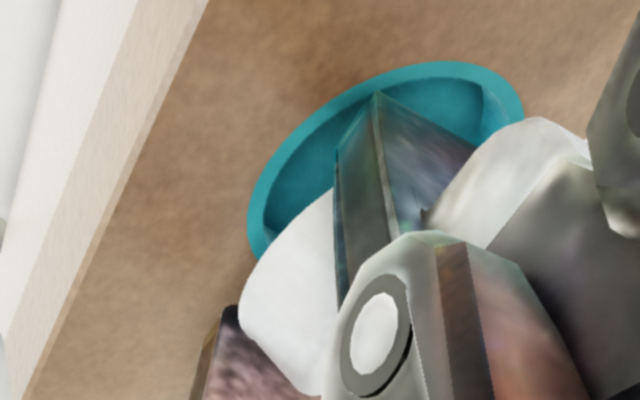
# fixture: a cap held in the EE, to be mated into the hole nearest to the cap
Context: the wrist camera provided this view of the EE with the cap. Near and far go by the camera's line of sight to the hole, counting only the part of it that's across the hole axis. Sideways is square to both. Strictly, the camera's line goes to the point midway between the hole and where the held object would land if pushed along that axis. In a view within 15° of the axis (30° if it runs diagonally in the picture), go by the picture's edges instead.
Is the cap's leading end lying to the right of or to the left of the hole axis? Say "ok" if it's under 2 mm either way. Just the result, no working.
Left
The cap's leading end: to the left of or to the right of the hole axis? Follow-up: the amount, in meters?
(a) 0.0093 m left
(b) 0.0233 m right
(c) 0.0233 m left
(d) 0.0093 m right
a
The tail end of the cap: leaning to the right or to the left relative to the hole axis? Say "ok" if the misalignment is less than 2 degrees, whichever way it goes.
Right
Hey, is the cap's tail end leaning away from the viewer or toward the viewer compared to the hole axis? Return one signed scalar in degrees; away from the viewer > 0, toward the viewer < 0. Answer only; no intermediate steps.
11
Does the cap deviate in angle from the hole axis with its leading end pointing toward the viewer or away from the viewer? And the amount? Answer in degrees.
11 degrees toward
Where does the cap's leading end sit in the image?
(335, 252)
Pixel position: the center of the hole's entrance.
(389, 188)
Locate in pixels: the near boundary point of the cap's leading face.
(307, 204)
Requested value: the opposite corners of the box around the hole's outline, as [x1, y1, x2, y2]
[263, 76, 510, 277]
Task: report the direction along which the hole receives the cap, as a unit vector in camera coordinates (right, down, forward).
[-0.36, -0.70, 0.62]
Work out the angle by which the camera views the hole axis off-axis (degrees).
54
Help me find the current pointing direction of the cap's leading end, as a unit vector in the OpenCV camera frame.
[-0.61, -0.66, 0.44]
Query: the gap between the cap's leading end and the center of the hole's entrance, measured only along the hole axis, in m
0.0044
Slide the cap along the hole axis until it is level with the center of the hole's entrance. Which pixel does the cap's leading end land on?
(321, 225)
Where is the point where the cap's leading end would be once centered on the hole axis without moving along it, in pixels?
(405, 214)
